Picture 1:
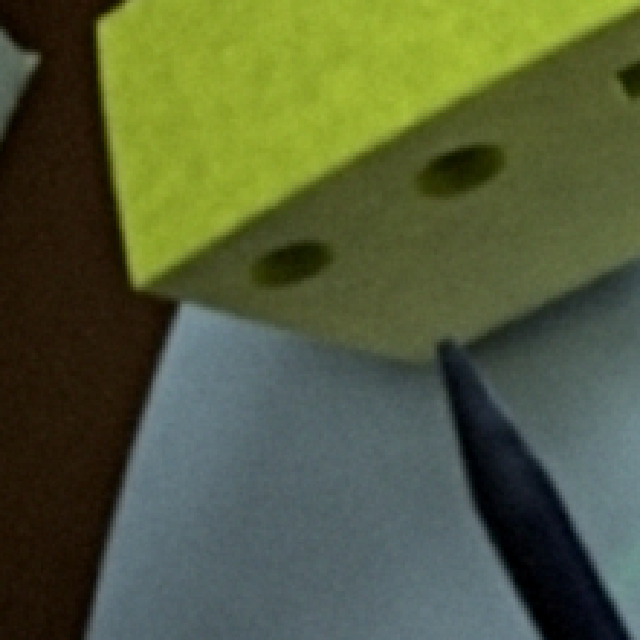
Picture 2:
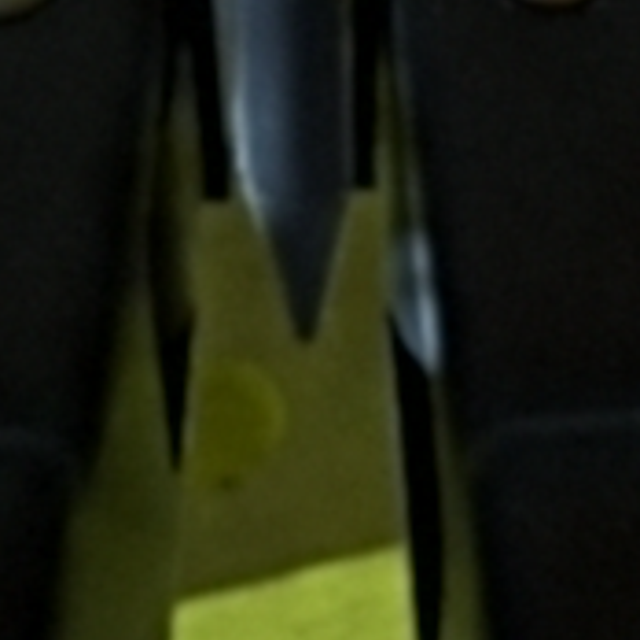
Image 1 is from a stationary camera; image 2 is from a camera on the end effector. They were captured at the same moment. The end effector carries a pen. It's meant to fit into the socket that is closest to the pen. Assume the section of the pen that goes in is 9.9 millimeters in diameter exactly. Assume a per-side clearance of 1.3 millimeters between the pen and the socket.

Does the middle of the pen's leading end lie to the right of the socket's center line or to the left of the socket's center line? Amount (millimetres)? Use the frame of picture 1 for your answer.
8.9 mm left
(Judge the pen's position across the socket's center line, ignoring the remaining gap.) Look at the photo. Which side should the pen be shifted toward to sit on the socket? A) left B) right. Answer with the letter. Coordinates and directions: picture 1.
B
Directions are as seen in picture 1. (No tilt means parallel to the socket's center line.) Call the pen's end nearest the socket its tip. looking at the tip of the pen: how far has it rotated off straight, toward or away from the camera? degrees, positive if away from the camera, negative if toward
-14°
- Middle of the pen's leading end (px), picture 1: [443, 339]
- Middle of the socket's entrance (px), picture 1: [460, 172]
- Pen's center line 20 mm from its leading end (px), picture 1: [516, 500]
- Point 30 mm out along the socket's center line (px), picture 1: [551, 398]
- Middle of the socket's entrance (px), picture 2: [216, 419]
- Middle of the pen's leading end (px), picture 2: [306, 332]
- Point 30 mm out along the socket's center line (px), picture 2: [197, 251]
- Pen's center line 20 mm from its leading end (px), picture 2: [301, 155]
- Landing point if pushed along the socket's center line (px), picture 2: [309, 433]
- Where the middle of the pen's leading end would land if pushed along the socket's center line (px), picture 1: [392, 194]
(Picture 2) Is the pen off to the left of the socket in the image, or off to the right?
It's off to the right.
